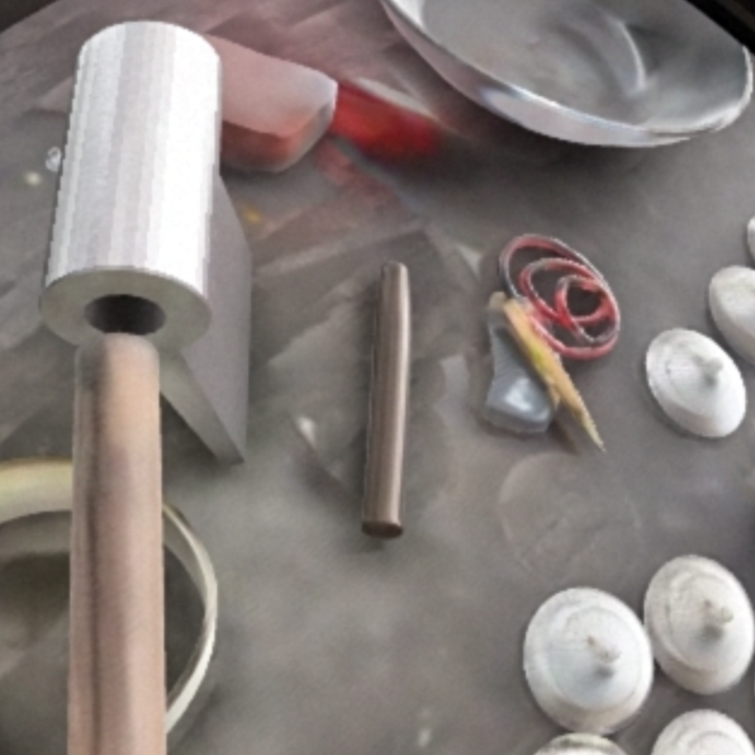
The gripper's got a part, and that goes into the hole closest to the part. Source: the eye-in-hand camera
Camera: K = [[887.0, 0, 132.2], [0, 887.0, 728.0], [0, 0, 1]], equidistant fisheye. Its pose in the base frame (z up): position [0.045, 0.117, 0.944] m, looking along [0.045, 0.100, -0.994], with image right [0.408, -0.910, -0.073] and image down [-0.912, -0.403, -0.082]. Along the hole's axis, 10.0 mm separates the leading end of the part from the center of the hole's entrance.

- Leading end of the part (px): (116, 356)
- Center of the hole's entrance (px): (124, 316)
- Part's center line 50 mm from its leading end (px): (116, 723)
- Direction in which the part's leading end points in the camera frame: [-0.01, -0.98, 0.21]
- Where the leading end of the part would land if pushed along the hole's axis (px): (122, 295)
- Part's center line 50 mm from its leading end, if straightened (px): (84, 730)
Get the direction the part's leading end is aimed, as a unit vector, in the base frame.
[0.90, 0.42, -0.13]
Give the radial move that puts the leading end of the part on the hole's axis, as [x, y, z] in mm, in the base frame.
[-0.1, 0.1, -5.7]
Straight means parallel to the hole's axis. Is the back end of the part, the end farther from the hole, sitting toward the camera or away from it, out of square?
Toward the camera
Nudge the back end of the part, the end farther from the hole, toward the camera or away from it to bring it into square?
Away from it
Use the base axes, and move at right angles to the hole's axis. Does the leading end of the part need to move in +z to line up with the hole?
No
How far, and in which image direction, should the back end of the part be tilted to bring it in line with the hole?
4.2° to the left
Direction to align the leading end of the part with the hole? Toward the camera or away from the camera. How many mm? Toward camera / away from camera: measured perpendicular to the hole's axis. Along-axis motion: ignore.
Away, 5.7 mm
